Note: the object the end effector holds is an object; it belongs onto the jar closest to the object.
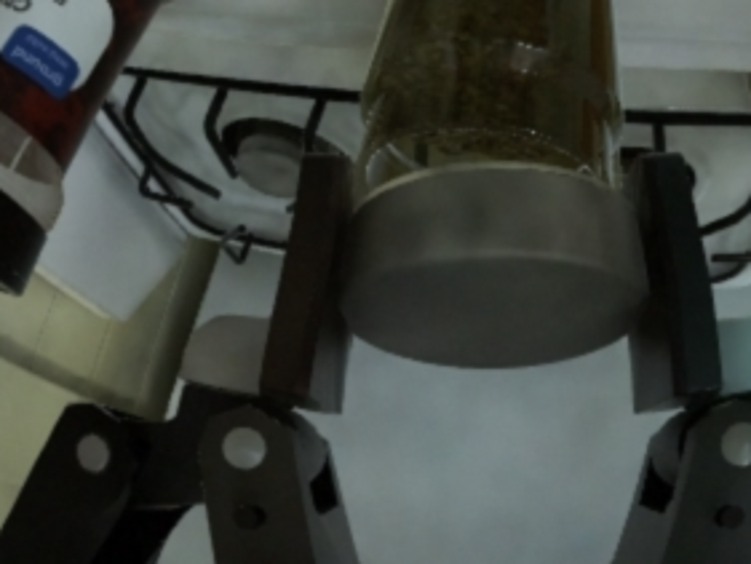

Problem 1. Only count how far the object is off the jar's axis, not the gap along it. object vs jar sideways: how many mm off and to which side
2.5 mm, right
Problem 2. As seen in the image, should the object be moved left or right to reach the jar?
Left
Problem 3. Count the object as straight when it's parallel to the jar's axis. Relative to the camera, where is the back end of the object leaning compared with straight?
Toward the camera
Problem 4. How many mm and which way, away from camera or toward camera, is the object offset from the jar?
5.2 mm away from the camera.
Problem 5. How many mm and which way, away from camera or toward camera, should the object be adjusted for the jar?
5.2 mm toward the camera.
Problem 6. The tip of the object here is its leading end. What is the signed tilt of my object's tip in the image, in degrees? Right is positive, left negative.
-5.6°
